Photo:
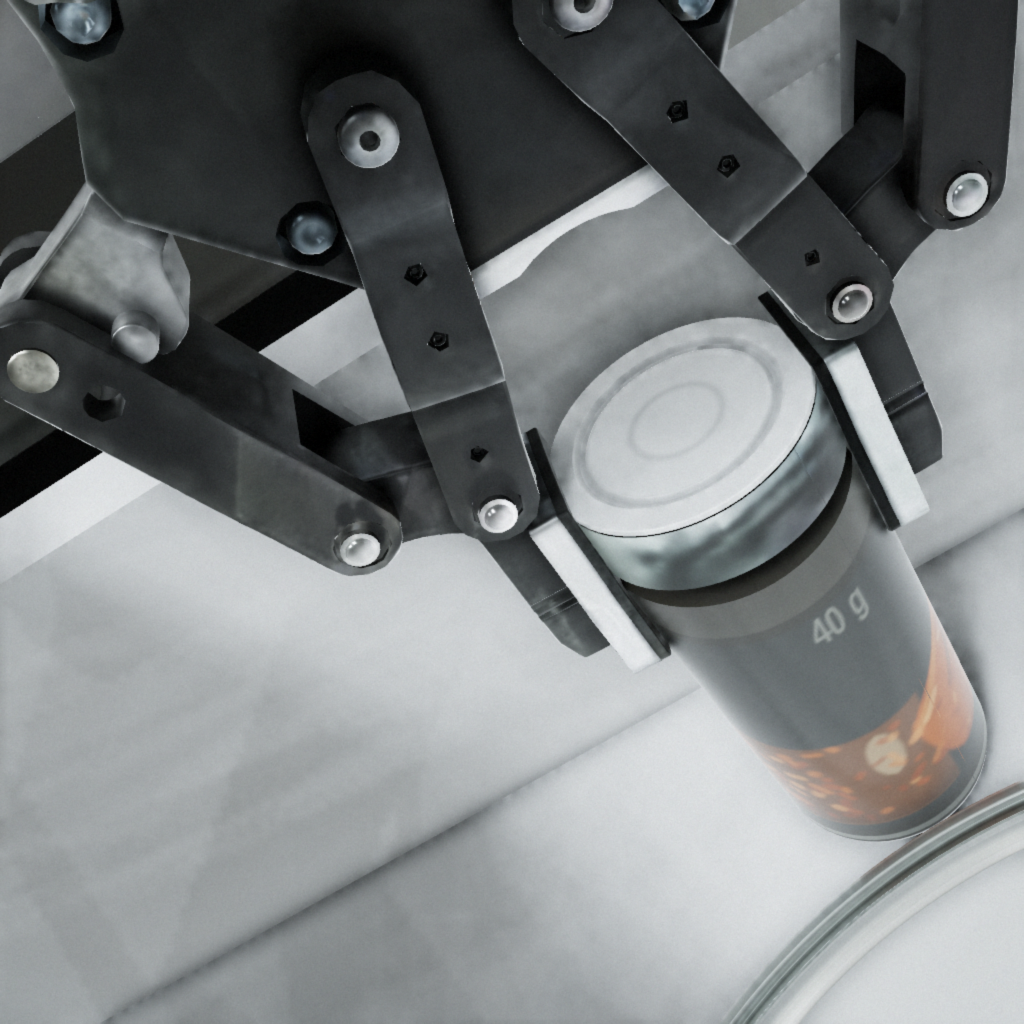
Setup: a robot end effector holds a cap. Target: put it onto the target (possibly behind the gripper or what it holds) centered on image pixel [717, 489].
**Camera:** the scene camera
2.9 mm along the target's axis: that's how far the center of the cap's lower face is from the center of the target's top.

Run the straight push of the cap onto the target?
No. Tilt the cap's top 7 degrees nearer to the camera, pivoting on its bottom. Then slide it straight on.
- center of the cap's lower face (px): x=711, y=478
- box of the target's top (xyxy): [593, 381, 851, 607]
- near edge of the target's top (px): x=776, y=582
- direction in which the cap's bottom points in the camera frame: [0.49, 0.63, 0.61]
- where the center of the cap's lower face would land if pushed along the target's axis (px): x=718, y=489
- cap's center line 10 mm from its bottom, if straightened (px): x=686, y=438
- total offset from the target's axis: 0.3 mm
